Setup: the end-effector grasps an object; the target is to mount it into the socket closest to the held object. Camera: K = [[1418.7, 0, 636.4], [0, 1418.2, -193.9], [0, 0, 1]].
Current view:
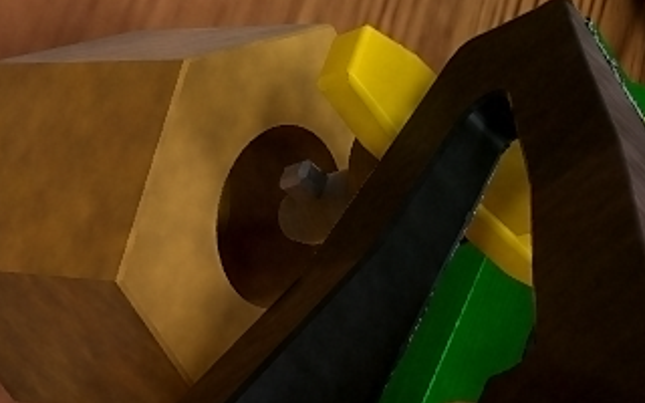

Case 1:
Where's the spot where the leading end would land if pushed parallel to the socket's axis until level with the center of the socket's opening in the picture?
(274, 217)
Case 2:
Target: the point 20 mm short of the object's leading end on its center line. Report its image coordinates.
(408, 182)
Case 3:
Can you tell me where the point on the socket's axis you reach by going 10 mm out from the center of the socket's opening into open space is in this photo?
(340, 218)
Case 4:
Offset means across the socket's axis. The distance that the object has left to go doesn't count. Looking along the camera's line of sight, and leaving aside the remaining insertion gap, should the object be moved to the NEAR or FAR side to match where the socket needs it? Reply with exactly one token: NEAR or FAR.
FAR
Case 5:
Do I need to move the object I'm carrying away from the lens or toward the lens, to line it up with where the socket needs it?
I need to move it away from the lens.
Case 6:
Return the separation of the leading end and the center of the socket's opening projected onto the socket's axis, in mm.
3
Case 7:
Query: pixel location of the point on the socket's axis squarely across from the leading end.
(301, 216)
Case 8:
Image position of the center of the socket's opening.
(283, 215)
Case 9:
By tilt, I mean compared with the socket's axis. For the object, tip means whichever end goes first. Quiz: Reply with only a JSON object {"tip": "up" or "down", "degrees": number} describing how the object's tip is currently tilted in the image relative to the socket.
{"tip": "down", "degrees": 14.2}
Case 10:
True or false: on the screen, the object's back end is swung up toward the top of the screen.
True
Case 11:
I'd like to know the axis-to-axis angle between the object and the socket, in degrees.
14.5
